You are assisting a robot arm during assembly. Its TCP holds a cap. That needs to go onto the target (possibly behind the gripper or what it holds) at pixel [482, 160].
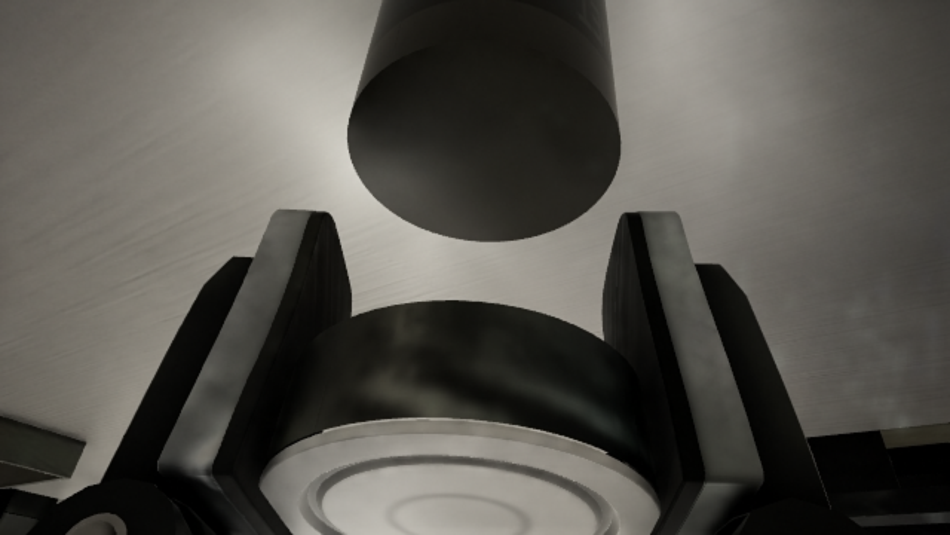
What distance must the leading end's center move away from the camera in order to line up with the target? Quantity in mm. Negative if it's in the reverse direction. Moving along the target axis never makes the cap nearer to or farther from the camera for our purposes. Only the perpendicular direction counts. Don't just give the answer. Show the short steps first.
Leading end at (466, 410), target at (482, 160)
Gap along the axis ≈ 37.3 mm
Pushed straight on, it lands at (483, 177)
Its miss has a component of 16.2 px farther from the camera
Scale that way ≈ 4.67 px/mm
Offset = 16.2 / 4.67 = 3.5 mm
So: -3.5
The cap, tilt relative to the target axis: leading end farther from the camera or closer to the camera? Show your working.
Leading end at (466, 410)
10 mm back along its center line: (460, 495)
If it were straight, that would be at (459, 499)
The difference has a component of 3.1 px closer to the camera
At about 2.19 px/mm, that's 3.1 / 2.19 = 1.4 mm
Its rear end leans asin(1.4 / 10) = 8° that way, so its leading end points farther from the camera
So: Farther
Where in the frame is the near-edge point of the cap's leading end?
(475, 301)
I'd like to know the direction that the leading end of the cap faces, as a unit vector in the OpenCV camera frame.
[0.06, -0.73, 0.68]
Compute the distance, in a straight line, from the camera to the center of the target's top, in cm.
8.7 cm
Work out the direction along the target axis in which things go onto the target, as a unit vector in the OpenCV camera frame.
[0.06, -0.82, 0.57]
